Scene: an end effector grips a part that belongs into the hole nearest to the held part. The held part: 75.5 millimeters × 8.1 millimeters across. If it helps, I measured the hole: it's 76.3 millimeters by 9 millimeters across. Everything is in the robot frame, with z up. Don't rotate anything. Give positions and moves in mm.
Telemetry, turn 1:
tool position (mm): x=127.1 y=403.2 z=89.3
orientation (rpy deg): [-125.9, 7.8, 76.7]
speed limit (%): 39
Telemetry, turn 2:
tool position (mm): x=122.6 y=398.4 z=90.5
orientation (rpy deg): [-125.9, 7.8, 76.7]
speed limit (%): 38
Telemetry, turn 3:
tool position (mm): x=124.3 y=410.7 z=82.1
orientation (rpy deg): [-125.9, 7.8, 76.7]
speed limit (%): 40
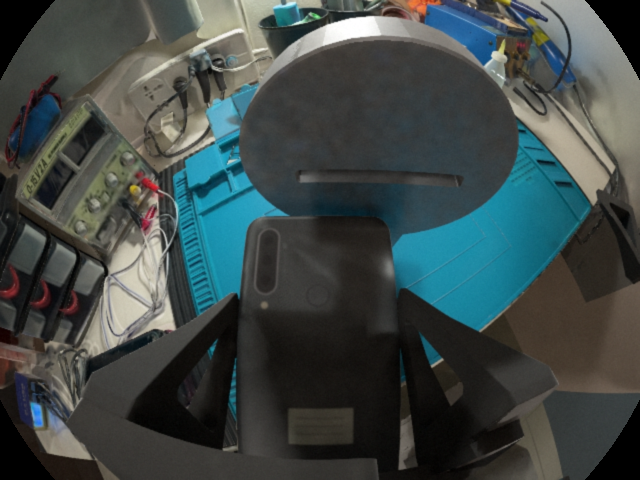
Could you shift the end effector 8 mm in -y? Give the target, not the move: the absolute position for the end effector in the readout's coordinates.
x=124.3 y=402.7 z=82.1
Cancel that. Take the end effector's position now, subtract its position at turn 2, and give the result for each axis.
x=1.7 y=12.3 z=-8.4
